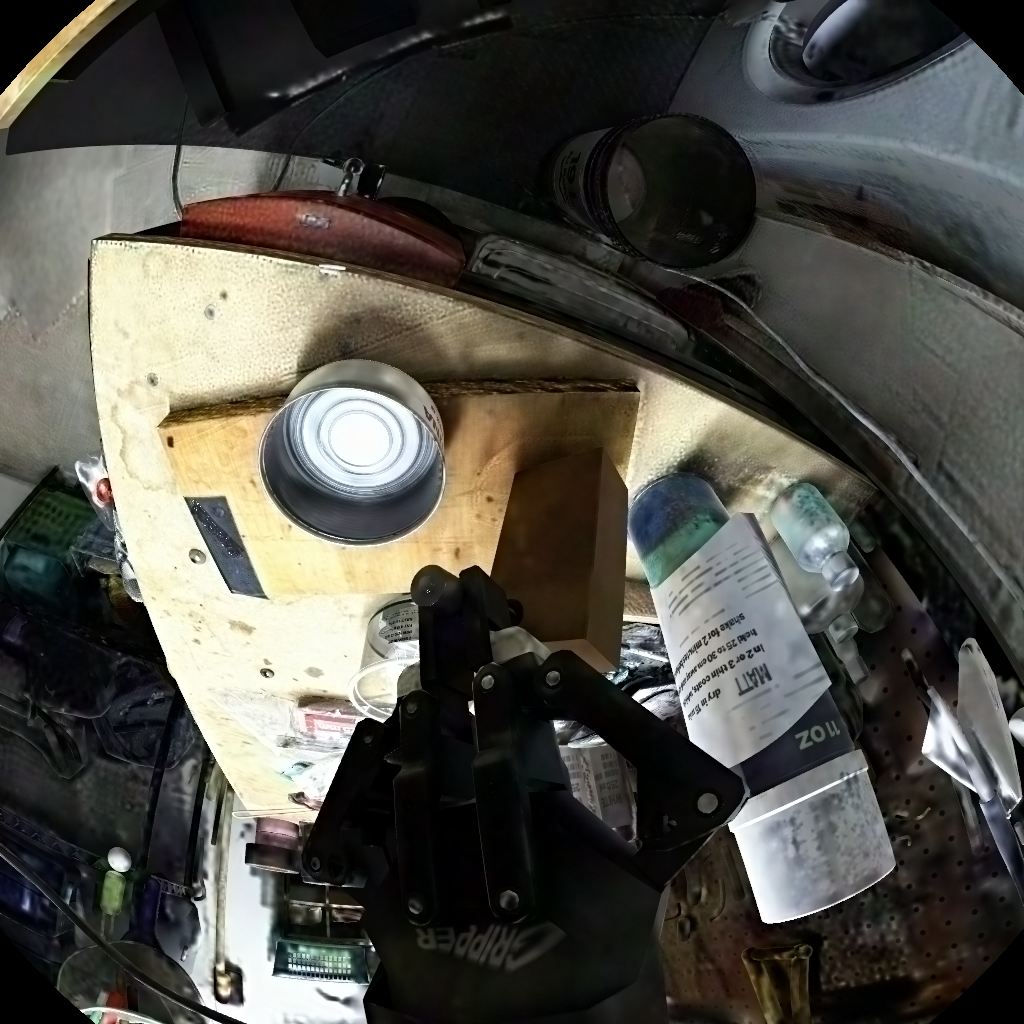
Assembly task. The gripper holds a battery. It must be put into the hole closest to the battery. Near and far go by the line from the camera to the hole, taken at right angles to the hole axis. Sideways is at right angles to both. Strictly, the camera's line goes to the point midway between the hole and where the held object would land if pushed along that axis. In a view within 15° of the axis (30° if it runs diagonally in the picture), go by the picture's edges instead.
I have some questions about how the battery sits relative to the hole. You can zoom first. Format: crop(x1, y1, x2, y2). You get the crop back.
crop(390, 530, 570, 710)
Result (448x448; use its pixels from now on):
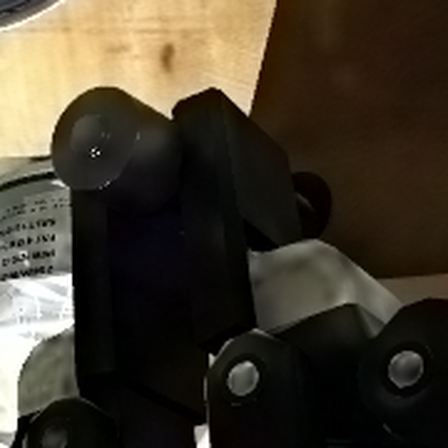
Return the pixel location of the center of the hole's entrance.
[289, 215]
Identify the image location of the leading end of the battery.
[280, 235]
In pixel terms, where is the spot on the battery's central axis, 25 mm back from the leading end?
[195, 191]
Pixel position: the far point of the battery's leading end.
[251, 212]
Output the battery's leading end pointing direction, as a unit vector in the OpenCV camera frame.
[0.46, 0.44, 0.77]
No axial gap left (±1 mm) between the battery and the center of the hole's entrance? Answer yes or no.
No
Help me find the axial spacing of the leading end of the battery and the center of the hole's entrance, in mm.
5.3 mm
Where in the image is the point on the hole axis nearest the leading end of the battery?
[271, 200]
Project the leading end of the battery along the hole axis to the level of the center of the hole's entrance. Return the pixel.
[298, 249]
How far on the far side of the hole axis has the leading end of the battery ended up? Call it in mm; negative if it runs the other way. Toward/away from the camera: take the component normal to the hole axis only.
-6.5
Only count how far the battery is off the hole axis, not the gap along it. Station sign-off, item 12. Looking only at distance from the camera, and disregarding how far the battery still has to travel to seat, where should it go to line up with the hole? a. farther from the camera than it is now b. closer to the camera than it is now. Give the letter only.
a
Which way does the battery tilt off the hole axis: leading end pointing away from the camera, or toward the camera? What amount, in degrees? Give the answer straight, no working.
Away, 12°
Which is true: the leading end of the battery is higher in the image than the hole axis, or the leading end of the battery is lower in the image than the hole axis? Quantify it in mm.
Lower, 3.4 mm
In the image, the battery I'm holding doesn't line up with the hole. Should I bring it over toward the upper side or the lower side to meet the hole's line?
upper
